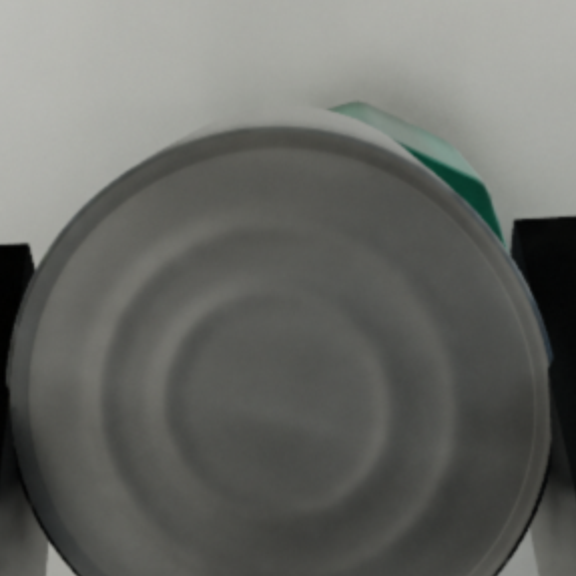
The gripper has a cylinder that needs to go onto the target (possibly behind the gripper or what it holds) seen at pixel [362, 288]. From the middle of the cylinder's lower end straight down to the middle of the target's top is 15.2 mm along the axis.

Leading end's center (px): (286, 284)
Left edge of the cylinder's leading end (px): (109, 281)
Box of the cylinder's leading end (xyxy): [110, 106, 466, 459]
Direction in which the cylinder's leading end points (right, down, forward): [0.07, -0.07, 1.00]
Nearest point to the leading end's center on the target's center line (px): (369, 317)
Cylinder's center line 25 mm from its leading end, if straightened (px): (286, 339)
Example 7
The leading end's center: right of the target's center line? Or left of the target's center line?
Left
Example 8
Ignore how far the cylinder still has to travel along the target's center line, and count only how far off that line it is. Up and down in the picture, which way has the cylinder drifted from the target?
Up
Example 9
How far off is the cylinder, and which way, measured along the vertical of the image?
4.0 mm toward the top
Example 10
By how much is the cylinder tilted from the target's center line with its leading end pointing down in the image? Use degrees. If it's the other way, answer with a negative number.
4
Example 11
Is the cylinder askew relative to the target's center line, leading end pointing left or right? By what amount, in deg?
1° right
